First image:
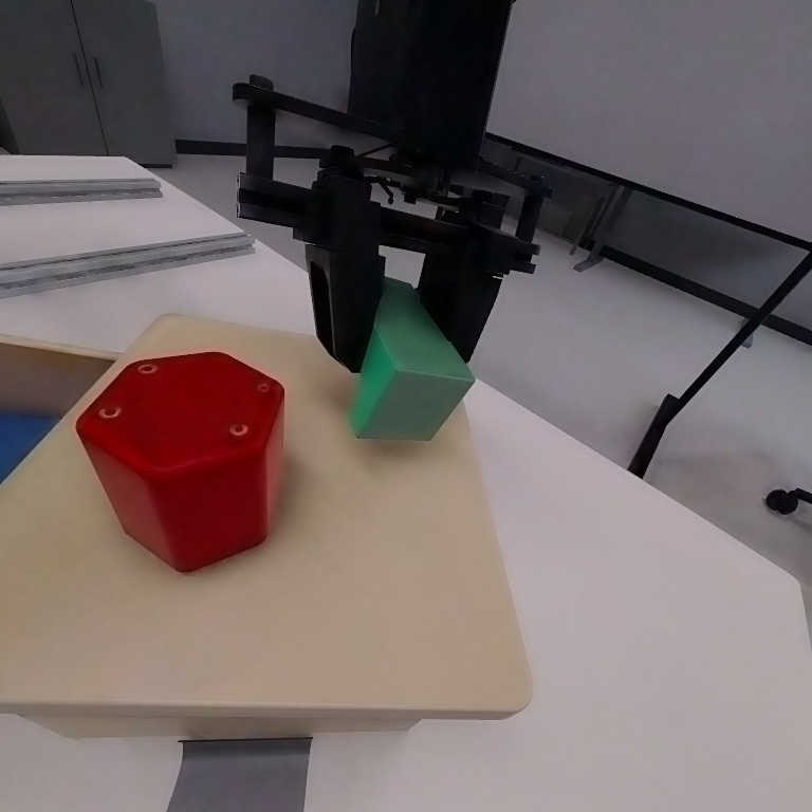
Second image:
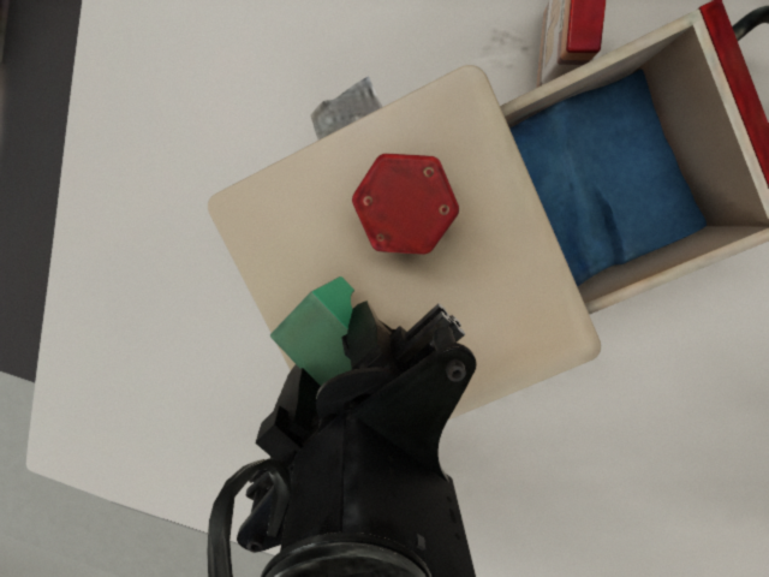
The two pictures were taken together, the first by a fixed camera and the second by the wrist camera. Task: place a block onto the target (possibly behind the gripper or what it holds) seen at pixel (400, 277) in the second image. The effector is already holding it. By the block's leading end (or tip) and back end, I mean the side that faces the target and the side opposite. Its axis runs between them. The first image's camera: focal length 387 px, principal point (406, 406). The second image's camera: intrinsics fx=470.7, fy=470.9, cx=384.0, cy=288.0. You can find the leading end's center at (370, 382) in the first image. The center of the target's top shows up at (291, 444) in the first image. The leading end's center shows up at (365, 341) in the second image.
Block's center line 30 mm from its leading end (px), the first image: (403, 315)
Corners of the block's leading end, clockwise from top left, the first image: (317, 329), (380, 341), (431, 442), (355, 440)
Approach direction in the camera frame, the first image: [-0.22, 0.74, 0.64]
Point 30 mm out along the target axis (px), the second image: (395, 285)
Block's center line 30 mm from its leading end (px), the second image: (341, 368)
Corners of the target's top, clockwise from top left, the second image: (201, 199), (479, 55), (610, 358), (333, 468)
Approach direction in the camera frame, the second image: [0.11, -0.13, 0.99]
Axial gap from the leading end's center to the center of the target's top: 19.4 mm
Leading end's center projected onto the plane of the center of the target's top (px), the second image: (371, 332)
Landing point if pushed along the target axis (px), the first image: (362, 418)
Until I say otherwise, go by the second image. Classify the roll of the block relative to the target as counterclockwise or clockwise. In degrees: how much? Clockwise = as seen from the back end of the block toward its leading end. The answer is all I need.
Counterclockwise, 19.5°
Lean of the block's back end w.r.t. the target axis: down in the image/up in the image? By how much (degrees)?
Down, 6.9°
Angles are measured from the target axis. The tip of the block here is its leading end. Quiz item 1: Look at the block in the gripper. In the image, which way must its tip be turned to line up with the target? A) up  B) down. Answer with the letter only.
B
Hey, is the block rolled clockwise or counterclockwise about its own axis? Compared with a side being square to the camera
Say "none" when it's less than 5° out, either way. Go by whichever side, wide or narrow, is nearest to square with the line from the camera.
none
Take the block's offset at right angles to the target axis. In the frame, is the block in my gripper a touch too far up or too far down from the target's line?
down
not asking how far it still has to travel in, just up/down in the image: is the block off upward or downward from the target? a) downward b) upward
a
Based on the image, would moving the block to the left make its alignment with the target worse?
Yes
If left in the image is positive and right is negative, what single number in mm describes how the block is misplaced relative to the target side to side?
+14.6 mm
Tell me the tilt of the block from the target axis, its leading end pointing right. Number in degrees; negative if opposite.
10.6
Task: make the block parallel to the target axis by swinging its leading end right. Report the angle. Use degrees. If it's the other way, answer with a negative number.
-10.6
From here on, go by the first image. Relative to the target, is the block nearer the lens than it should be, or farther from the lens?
Farther
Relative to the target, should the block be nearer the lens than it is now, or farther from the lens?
Nearer
